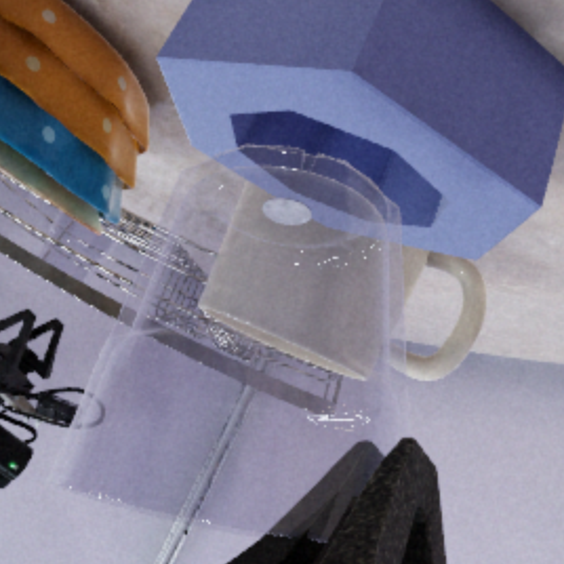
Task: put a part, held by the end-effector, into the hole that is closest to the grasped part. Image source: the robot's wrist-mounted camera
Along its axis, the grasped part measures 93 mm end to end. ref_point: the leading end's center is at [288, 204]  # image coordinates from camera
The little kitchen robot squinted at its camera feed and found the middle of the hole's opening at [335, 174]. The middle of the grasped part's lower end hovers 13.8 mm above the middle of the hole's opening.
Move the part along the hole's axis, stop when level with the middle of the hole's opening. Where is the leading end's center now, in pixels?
[306, 164]
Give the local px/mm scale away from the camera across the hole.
1.1
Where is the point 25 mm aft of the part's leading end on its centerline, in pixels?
[273, 281]
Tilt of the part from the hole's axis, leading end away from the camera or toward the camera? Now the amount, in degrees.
17° away
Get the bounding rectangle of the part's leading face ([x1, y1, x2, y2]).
[189, 142, 390, 252]
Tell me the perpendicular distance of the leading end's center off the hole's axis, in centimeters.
0.91
